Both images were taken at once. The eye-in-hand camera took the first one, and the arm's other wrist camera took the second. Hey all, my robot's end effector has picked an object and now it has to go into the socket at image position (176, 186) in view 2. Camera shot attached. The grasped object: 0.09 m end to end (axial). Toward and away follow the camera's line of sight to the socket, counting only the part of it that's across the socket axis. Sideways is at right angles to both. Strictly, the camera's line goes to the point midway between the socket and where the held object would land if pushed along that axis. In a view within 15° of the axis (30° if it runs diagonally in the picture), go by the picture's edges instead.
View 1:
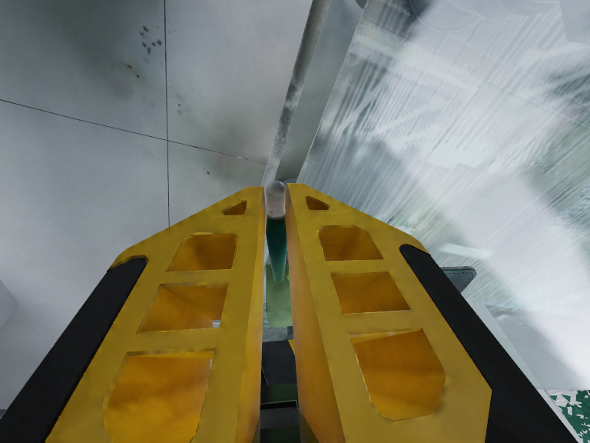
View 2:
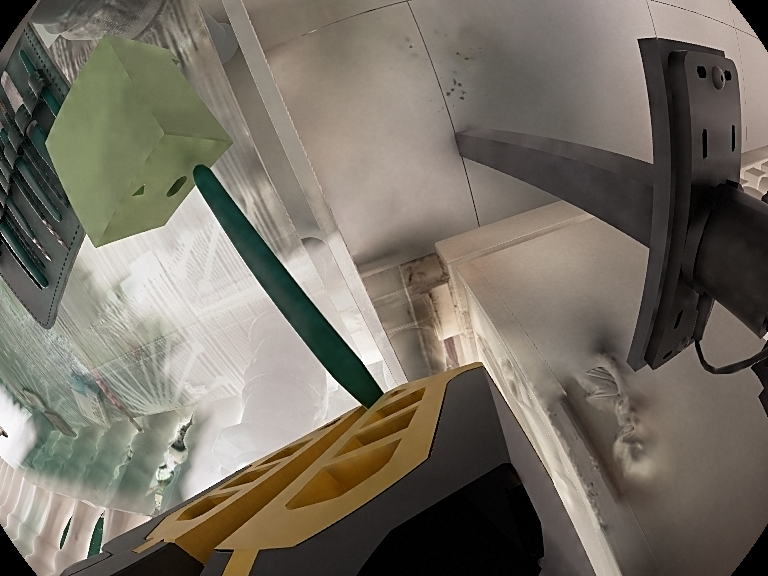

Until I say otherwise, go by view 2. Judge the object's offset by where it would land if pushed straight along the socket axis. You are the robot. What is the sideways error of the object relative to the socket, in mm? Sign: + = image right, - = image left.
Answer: +7.1 mm
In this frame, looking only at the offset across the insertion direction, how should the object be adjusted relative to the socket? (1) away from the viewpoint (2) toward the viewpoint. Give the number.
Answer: 1
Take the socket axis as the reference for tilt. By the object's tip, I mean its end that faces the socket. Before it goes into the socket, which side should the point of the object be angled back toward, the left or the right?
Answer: It should be angled back toward the left.
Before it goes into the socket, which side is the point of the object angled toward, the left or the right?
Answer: It's angled toward the right.
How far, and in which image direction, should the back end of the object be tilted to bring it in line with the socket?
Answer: 2.8° to the right
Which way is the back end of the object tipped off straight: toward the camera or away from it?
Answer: The back end is tipped toward the camera.
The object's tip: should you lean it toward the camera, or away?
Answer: toward
